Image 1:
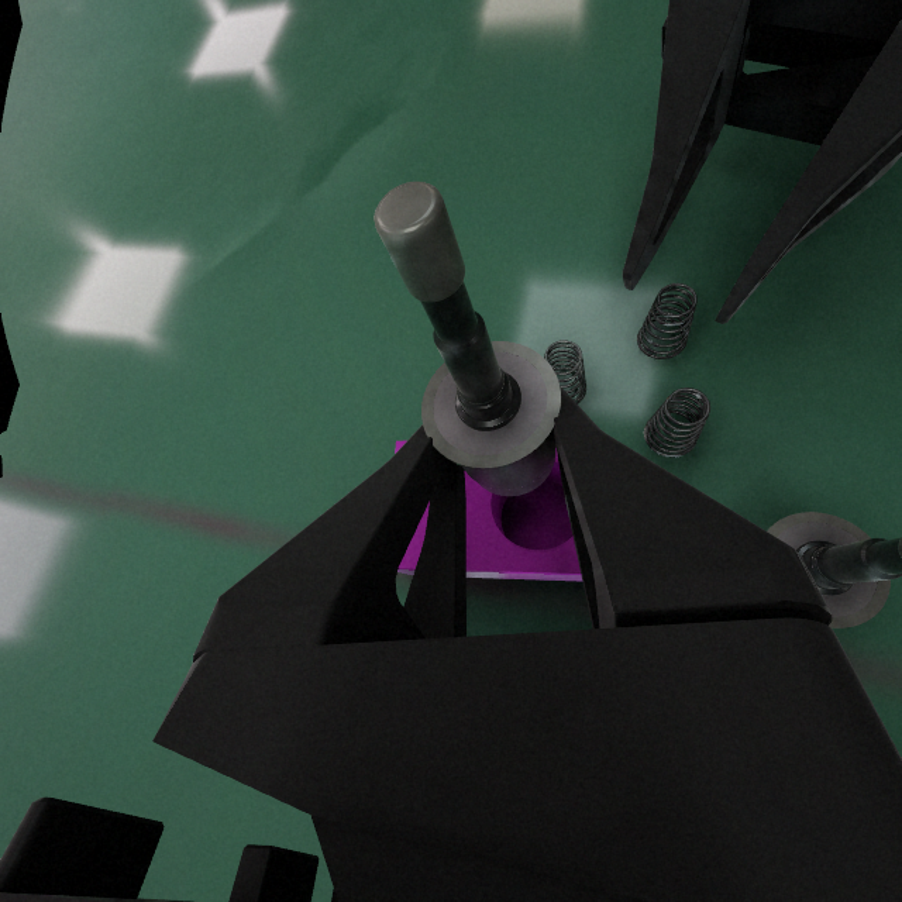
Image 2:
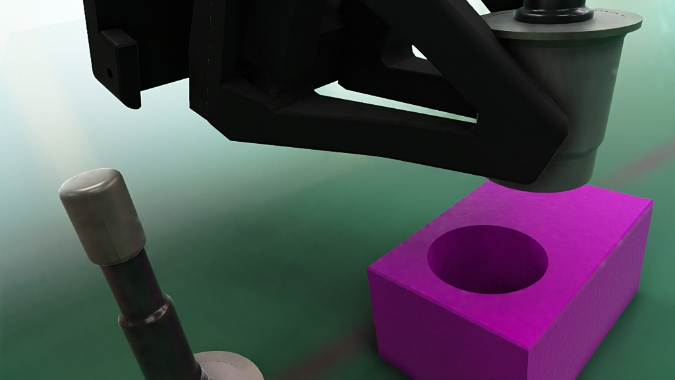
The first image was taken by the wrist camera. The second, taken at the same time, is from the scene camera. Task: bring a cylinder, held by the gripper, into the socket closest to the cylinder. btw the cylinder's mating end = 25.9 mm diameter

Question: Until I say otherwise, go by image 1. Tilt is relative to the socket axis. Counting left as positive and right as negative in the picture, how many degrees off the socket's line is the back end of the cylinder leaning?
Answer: 2.6°
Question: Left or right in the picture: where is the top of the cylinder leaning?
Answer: Left
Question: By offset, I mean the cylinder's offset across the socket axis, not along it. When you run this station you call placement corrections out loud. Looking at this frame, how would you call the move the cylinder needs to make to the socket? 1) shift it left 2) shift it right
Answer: 2
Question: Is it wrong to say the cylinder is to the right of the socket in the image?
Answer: Yes
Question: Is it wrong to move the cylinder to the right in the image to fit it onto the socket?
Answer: No
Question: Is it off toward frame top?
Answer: Yes
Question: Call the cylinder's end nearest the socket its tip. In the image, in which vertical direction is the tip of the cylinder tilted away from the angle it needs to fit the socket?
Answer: Down
